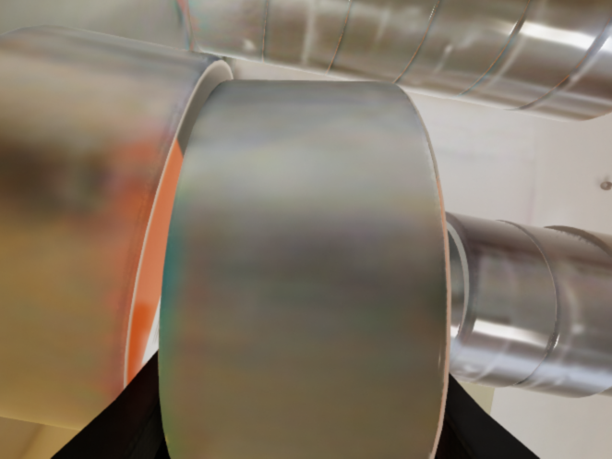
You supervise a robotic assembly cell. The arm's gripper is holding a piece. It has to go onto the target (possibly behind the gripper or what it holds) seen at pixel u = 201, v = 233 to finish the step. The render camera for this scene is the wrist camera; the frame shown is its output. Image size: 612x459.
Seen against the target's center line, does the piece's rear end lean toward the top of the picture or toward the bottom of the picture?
up
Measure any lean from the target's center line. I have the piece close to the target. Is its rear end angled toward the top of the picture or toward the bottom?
Top
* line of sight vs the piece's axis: 78 degrees
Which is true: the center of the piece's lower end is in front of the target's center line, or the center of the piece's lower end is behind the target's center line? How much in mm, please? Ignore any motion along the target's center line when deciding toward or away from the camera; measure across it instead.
Unclear from this view: somewhere between 8.0 mm in front and 2.0 mm behind. A closer look or another angle would help.
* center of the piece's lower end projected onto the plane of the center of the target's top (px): (197, 250)
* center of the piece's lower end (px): (230, 256)
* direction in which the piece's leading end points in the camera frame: [-0.99, -0.05, 0.09]
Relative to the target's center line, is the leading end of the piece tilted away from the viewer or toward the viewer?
away
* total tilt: 10 degrees
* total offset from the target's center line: 6.7 mm
